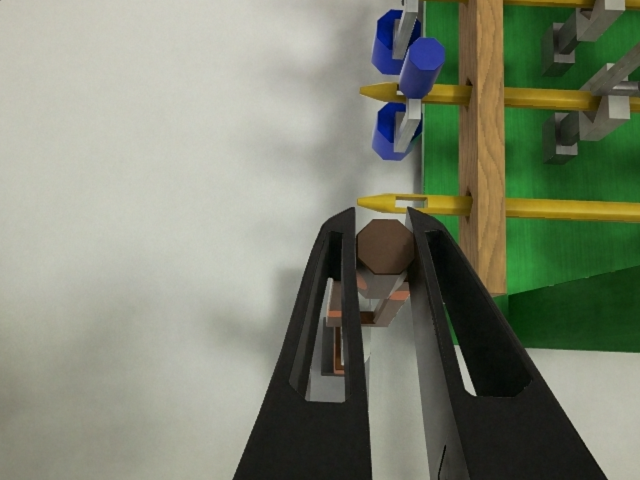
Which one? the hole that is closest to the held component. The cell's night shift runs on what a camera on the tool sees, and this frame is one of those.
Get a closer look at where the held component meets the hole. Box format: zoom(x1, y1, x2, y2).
zoom(280, 280, 410, 410)
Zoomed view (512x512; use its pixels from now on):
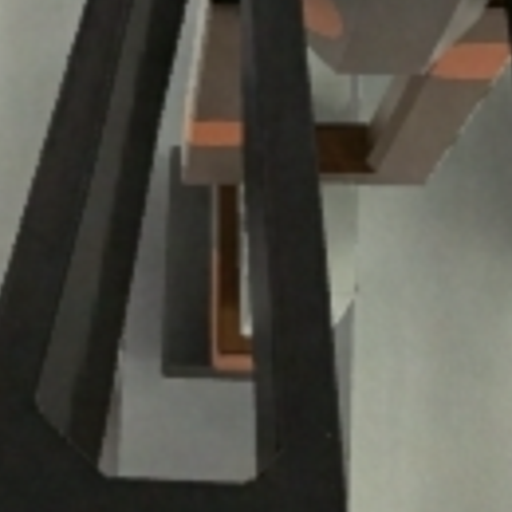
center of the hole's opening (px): (235, 263)
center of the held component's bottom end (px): (258, 276)
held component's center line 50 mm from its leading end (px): (295, 183)
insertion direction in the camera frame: [-0.01, 0.17, 0.99]
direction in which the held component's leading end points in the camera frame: [-0.02, 0.34, 0.94]
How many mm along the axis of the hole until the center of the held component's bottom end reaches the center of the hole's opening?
Unclear when looking along the axis: about 0 to 23 mm. A look from the side would help.
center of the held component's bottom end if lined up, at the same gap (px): (240, 265)
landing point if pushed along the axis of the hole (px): (251, 273)
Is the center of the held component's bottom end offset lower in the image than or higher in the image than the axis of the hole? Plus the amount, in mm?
lower, 1 mm
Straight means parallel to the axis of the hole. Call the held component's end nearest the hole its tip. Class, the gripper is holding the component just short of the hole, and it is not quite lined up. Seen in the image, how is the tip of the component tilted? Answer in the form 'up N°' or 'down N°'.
down 10.0°
